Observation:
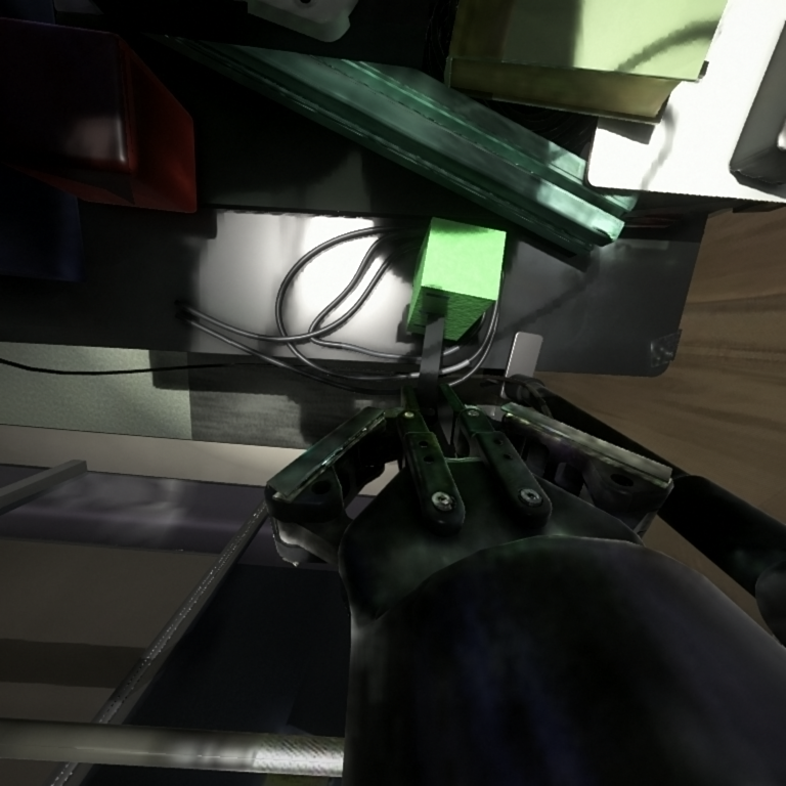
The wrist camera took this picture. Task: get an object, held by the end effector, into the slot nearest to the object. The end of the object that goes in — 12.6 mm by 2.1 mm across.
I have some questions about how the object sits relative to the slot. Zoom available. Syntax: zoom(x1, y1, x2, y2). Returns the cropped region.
zoom(380, 290, 490, 400)
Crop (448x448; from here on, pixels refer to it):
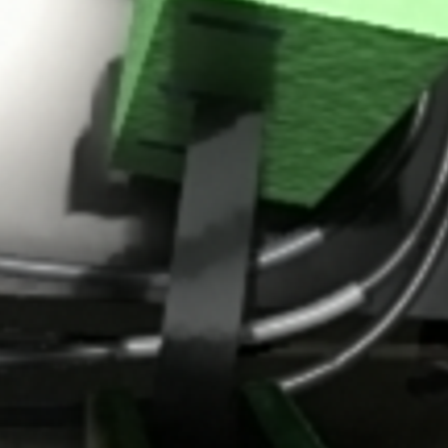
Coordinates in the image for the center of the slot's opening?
(200, 95)
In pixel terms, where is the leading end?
(231, 96)
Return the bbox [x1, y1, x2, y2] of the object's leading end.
[199, 91, 264, 102]
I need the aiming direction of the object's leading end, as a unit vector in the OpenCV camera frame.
[0.16, -0.95, 0.26]
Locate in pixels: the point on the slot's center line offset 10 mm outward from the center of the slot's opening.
(192, 148)
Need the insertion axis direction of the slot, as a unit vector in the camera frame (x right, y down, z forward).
[0.17, -0.98, 0.13]
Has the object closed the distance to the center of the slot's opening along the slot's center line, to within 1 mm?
yes
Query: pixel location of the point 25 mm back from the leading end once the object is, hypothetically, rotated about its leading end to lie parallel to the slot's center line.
(210, 232)
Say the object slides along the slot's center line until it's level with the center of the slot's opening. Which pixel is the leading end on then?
(231, 94)
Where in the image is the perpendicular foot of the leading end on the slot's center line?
(200, 97)
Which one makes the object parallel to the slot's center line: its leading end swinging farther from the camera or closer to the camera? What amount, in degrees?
8.0° closer
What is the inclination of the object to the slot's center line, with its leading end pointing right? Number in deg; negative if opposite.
-1.0
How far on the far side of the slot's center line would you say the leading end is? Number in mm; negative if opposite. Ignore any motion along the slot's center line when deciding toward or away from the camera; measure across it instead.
-2
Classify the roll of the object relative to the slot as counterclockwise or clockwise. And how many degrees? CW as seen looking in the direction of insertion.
9.0° counterclockwise
